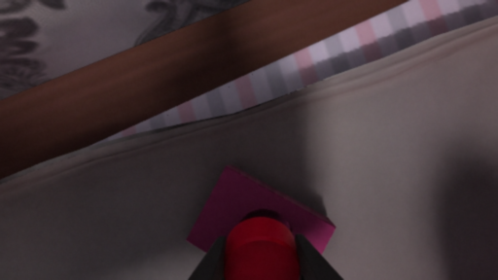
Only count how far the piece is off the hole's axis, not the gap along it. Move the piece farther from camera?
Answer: Yes

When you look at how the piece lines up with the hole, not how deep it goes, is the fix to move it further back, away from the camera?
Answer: Yes

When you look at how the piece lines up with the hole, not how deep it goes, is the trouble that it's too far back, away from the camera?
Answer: No

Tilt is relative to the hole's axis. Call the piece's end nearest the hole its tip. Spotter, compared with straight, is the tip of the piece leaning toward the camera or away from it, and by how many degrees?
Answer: Toward the camera, 16°

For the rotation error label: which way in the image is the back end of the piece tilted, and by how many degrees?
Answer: Right, 7°

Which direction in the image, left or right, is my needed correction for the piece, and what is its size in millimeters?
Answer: Right, 1 mm

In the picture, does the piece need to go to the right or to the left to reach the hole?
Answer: It needs to go to the right.

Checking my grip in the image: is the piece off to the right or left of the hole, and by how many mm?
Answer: Left, 1 mm
